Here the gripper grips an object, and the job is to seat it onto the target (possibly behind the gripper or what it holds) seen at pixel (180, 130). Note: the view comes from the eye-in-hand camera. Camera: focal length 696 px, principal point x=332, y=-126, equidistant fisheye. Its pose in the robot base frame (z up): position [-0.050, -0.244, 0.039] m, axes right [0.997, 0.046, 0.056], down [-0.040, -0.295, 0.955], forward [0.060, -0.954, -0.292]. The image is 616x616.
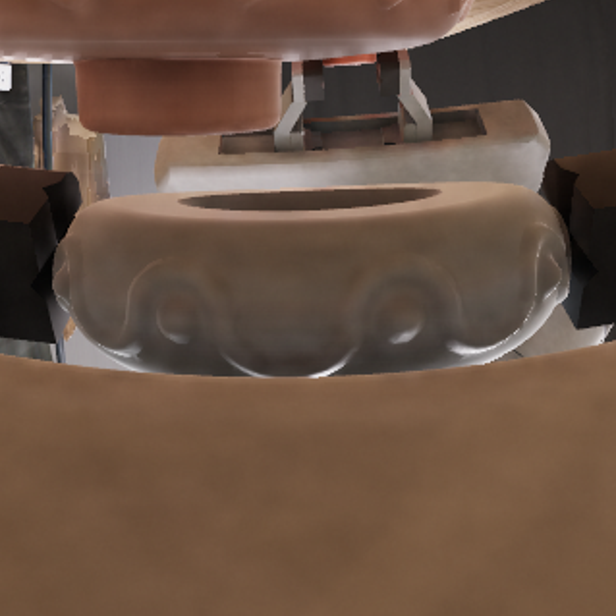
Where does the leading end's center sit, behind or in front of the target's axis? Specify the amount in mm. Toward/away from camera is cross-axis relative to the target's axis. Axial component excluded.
Unclear from this view: somewhere between 13.0 mm in front and 2.0 mm in front. I'd look again from closer, or from another side.
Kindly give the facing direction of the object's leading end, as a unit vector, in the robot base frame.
[0.01, -0.09, -1.00]
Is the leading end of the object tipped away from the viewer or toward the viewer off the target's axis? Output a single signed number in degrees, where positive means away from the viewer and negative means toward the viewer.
5
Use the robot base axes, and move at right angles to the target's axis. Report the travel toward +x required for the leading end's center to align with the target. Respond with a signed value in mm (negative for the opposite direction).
-16.0
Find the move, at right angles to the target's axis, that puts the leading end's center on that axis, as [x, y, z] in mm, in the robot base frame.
[-16.0, -3.0, 0.0]
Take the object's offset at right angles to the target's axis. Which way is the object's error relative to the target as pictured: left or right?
Right
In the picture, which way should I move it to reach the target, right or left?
left
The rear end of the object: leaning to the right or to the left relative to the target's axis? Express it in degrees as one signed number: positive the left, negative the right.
1
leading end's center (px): x=309, y=198
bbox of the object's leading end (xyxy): [79, 179, 538, 224]
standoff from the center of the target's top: 8.9 mm
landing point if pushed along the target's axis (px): x=305, y=128
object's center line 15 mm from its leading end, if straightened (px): x=316, y=311
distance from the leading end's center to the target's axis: 16.2 mm
